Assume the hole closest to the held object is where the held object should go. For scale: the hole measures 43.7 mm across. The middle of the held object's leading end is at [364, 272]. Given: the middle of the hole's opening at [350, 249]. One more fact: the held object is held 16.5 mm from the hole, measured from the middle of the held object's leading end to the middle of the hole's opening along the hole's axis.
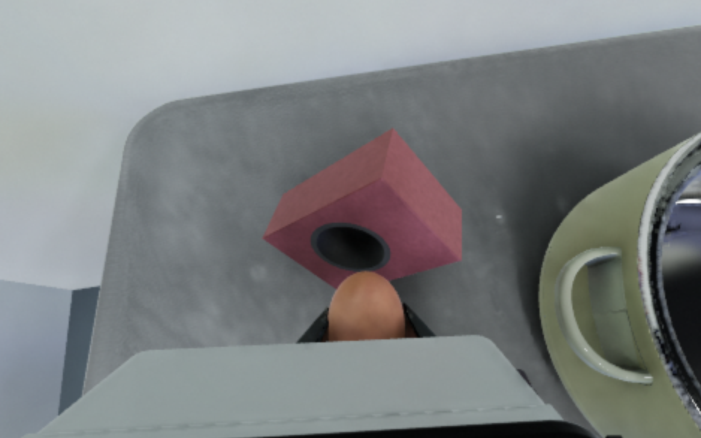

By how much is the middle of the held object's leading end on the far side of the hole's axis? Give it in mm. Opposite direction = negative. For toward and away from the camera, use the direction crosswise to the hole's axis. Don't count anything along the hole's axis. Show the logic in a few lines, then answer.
Leading end at [364, 272], hole at [350, 249]
Gap along the axis ≈ 16.5 mm
Pushed straight in, it lands at [369, 250]
Its miss has a component of 3.5 px towards the camera
Scale that way ≈ 0.91 px/mm
Offset = 3.5 / 0.91 = 3.8 mm
Answer: -3.8
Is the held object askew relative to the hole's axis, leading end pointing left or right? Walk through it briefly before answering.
Leading end at [364, 272]
30 mm back along its center line: [366, 325]
If it were straight, that would be at [354, 320]
The difference has a component of 13.4 px right
At about 1.85 px/mm, that's 13.4 / 1.85 = 7.2 mm
Its tail end leans asin(7.2 / 30) = 14° that way, so its leading end points left
Answer: Left
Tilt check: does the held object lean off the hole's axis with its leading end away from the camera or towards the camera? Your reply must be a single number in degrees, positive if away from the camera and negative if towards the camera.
-11
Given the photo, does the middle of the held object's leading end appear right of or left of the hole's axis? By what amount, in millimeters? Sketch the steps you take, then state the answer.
Leading end at [364, 272], hole at [350, 249]
Gap along the axis ≈ 16.5 mm
Pushed straight in, it lands at [369, 250]
Its miss has a component of 19.1 px right
Scale that way ≈ 1.6 px/mm
Offset = 19.1 / 1.6 = 11.9 mm
Answer: Right, 11.9 mm
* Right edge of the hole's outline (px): [384, 257]
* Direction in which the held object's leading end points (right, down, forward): [-0.05, -0.89, 0.46]
